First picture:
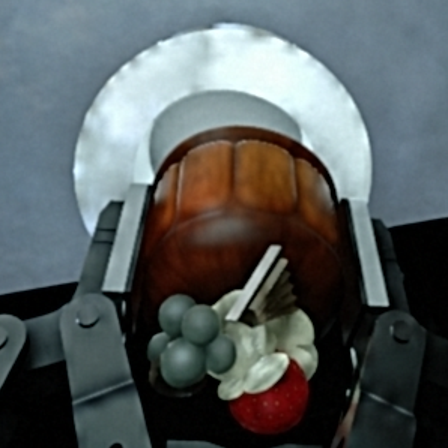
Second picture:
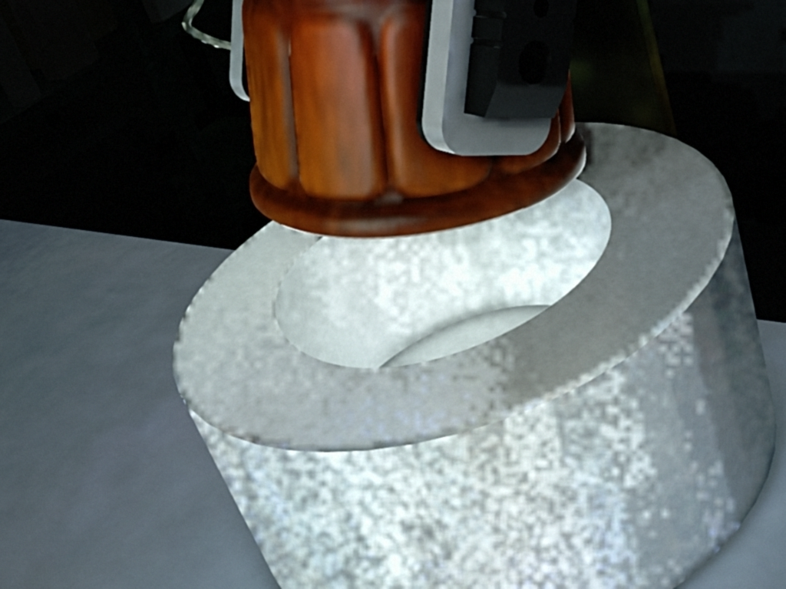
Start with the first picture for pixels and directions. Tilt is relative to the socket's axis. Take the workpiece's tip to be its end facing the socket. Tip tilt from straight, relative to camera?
12° toward the camera.

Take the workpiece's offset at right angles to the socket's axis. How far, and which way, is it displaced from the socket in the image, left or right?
6.0 mm right

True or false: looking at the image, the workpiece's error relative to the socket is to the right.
True

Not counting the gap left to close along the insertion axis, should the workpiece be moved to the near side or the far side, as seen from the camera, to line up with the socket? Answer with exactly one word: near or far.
near

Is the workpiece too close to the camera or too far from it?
Too far

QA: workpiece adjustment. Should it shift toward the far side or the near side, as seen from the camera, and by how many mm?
Near side, 5.9 mm

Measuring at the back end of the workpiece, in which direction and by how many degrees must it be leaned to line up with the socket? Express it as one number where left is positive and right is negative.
-3°
